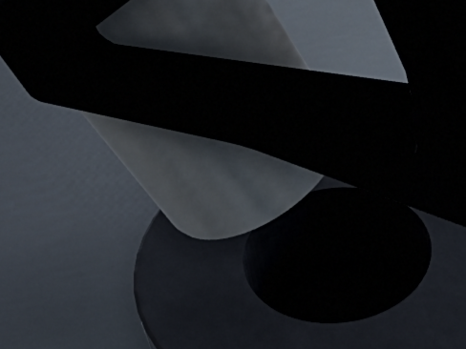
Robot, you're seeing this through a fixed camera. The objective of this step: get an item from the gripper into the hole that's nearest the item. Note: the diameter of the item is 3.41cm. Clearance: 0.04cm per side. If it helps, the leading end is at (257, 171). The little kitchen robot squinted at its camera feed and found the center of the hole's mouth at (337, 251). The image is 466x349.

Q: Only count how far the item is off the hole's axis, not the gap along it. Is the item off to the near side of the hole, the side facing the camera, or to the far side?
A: far

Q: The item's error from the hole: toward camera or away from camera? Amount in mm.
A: Away from camera, 3 mm.

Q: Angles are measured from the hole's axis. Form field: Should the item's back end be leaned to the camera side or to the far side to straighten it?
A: The back end should be leaned 8° to the camera side.

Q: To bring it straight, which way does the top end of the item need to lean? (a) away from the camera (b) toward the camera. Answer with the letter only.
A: b

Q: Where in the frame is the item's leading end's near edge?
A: (259, 230)

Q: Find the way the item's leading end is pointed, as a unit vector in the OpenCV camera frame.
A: [0.40, 0.63, 0.67]

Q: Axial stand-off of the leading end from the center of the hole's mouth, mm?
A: 19 mm

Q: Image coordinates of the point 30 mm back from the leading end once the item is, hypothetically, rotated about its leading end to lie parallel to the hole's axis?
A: (228, 24)

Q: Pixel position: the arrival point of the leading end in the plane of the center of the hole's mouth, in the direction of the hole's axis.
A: (272, 248)
